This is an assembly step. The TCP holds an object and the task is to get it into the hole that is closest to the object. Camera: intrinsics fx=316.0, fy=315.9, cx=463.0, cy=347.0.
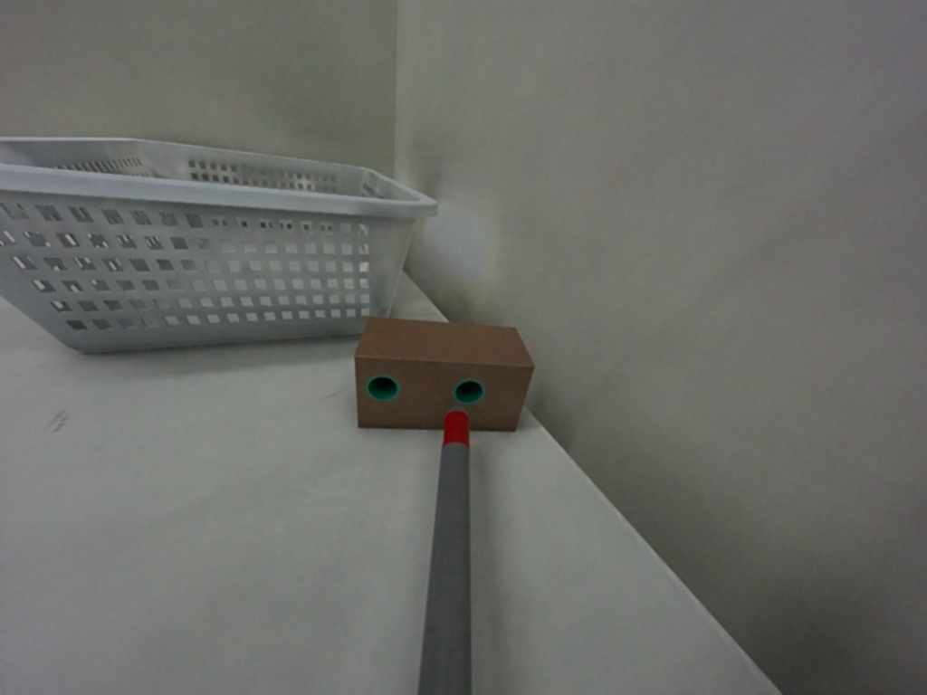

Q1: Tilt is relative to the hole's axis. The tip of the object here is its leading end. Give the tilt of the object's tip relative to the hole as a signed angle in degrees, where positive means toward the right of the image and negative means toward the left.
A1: +6°

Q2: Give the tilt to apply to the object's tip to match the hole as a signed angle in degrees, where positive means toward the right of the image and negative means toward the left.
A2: -6°

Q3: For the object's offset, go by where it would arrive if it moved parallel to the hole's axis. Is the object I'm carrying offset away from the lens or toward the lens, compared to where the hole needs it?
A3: It's offset toward the lens.

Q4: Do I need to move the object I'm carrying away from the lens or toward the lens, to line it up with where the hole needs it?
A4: I need to move it away from the lens.
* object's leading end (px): (457, 411)
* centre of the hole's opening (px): (469, 392)
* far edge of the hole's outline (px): (470, 402)
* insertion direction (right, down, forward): [-0.09, -0.52, 0.85]
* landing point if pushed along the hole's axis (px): (455, 392)
